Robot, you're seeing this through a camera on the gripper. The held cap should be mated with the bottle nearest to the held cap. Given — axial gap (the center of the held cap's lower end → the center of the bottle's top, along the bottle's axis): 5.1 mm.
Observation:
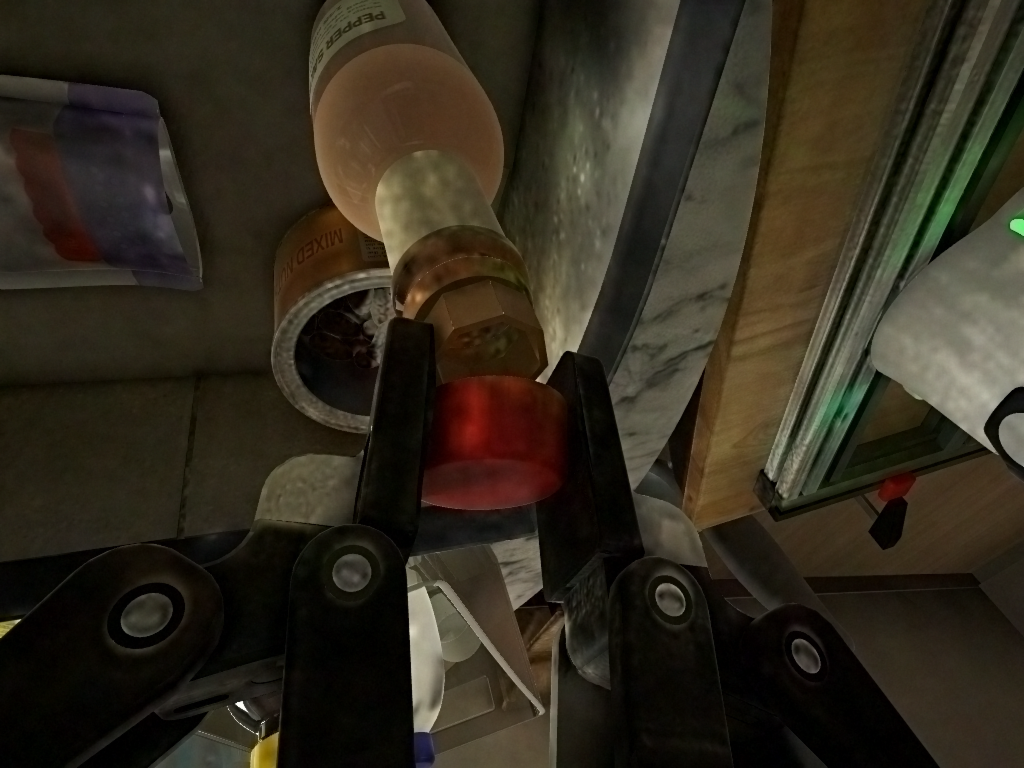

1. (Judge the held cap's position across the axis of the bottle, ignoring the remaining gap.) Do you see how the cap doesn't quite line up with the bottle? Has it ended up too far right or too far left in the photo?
It's ended up too far left.
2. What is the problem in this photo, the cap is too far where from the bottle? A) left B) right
A
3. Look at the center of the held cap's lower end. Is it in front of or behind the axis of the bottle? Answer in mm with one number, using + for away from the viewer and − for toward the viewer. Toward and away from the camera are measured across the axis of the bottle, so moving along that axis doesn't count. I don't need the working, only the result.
5.4
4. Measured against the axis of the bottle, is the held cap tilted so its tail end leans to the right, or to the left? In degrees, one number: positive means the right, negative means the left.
-16
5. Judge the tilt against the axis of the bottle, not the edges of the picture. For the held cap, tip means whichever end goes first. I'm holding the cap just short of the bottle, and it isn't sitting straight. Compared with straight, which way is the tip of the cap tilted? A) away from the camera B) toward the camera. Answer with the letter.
B
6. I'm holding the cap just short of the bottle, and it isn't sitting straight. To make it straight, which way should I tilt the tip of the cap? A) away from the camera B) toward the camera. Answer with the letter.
A
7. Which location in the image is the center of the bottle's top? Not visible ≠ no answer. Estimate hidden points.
[490, 365]
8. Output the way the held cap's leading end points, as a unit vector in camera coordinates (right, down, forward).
[-0.03, -0.85, 0.52]
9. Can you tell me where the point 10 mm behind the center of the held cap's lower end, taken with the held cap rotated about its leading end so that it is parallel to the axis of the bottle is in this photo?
[504, 458]
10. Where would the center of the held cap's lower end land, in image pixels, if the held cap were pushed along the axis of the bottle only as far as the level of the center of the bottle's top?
[482, 391]
